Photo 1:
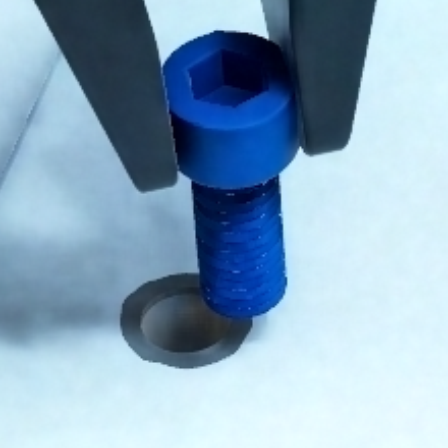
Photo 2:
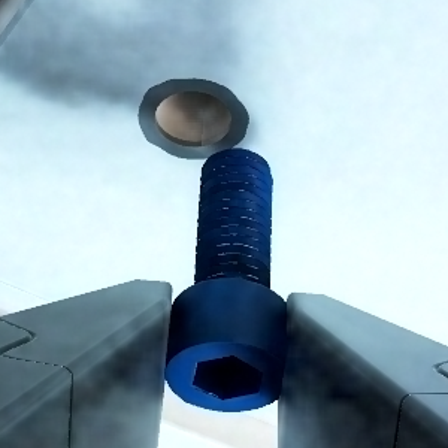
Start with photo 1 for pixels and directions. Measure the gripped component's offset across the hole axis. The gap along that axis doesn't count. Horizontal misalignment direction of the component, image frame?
right

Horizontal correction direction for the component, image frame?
left

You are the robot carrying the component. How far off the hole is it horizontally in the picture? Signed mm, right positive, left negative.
+6 mm

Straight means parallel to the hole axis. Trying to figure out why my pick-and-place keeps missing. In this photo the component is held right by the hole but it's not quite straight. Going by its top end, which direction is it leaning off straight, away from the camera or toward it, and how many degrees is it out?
Toward the camera, 3°

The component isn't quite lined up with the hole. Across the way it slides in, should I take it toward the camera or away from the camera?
away

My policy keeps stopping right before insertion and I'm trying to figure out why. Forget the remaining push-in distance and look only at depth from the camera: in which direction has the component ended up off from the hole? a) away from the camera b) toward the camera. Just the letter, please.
b

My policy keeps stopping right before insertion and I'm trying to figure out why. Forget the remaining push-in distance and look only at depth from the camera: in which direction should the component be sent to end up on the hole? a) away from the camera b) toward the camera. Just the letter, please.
a
